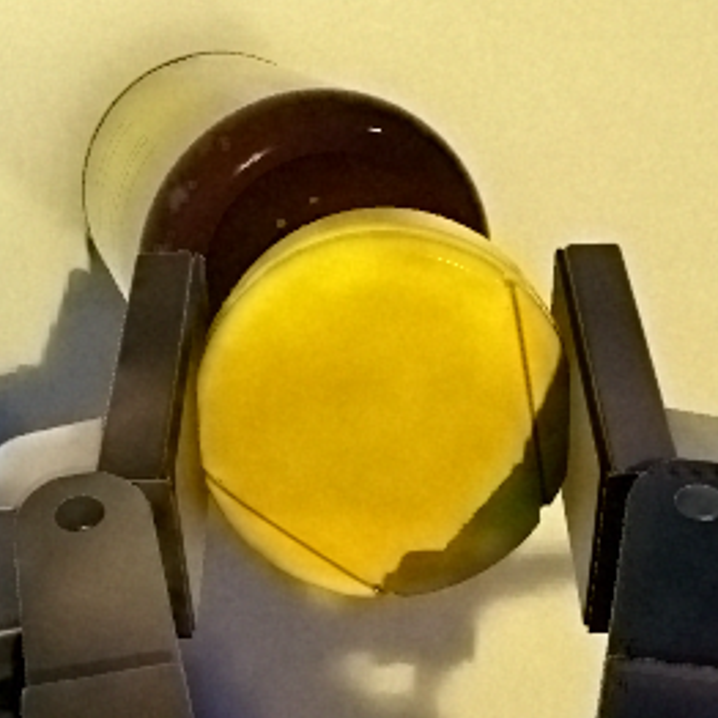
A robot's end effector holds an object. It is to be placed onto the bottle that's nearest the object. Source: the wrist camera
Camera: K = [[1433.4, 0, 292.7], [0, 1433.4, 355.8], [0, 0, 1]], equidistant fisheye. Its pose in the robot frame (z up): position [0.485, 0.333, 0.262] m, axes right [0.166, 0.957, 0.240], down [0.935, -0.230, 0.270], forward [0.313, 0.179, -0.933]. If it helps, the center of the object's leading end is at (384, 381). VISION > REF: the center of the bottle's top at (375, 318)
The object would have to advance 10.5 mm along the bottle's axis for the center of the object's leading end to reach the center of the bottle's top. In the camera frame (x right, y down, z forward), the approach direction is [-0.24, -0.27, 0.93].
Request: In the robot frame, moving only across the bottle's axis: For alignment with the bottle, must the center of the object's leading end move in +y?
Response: Yes
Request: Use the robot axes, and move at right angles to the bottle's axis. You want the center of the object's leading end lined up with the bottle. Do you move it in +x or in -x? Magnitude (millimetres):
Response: -x, 4.0 mm
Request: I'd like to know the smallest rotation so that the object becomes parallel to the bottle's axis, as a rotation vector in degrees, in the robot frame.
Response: [-17, 3, 0]
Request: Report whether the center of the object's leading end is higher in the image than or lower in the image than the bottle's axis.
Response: Lower
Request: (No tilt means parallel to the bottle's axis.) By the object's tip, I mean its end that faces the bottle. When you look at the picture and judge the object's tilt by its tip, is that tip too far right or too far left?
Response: The tip is too far right.
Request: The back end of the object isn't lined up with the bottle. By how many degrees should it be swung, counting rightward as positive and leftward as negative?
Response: +17°
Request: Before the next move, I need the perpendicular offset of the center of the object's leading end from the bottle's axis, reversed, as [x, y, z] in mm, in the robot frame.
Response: [-4.0, 2.8, 0.0]
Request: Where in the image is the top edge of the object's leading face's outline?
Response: (387, 207)
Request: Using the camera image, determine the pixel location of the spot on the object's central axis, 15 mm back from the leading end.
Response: (384, 425)
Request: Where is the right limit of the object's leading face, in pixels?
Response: (559, 384)
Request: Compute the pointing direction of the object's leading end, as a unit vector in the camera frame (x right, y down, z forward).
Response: [0.06, -0.28, 0.96]
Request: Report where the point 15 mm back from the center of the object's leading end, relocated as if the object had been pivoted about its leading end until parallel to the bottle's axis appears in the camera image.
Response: (428, 423)
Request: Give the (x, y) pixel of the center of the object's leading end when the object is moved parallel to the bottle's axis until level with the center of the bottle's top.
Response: (358, 355)
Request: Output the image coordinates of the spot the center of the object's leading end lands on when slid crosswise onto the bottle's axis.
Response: (403, 341)
